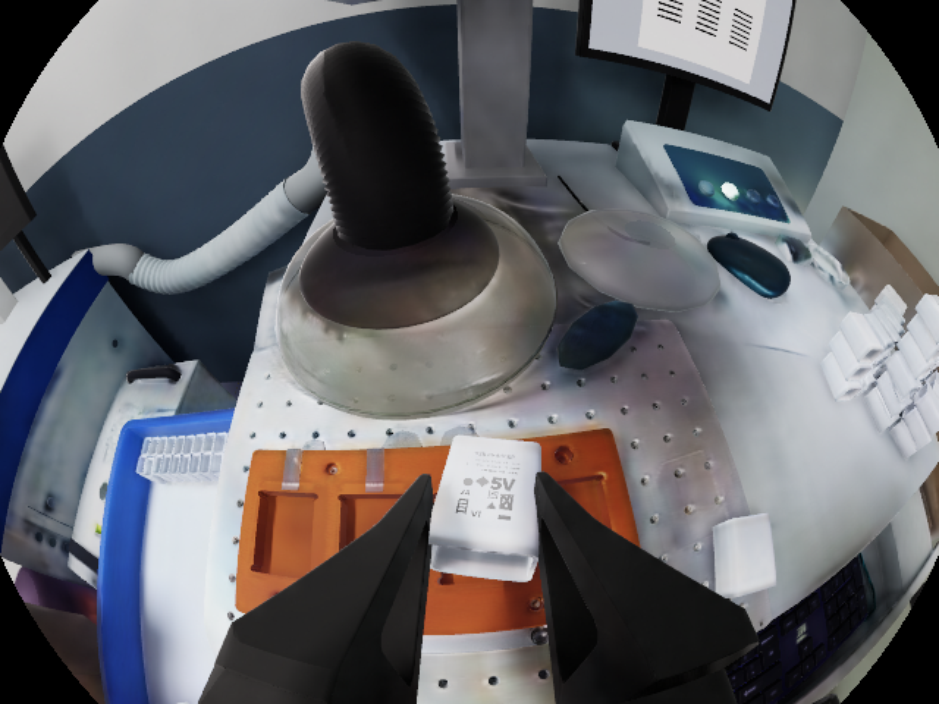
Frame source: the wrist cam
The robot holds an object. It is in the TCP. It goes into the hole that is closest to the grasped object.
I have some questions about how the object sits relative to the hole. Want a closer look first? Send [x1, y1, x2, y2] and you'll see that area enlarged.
[390, 460, 580, 650]
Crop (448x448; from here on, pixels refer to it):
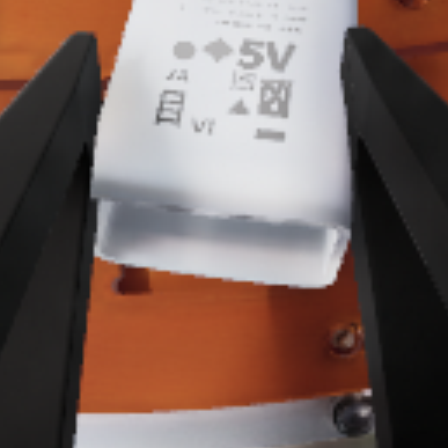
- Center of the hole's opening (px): [200, 178]
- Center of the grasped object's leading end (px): [231, 144]
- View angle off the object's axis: 29°
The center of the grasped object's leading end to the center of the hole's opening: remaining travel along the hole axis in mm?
Hard to tell when looking along the axis: about 27 to 46 mm. A side view would settle it.
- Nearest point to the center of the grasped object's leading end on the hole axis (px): [200, 144]
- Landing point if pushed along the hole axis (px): [225, 178]
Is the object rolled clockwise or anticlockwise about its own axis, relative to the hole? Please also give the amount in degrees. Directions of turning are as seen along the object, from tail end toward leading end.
Clockwise, 13°
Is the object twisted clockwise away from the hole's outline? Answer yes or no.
Yes
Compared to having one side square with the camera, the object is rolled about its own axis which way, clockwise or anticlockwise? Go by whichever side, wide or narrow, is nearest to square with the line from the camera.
Clockwise
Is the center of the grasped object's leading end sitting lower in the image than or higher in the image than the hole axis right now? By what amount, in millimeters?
0 mm
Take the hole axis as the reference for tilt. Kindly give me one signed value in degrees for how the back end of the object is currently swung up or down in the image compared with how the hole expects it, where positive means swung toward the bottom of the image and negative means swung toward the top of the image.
-19°
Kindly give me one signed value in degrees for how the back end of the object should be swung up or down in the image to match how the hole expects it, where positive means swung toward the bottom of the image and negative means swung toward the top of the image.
+19°
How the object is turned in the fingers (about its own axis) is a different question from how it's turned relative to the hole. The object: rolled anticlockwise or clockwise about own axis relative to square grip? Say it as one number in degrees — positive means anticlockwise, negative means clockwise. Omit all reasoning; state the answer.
-9
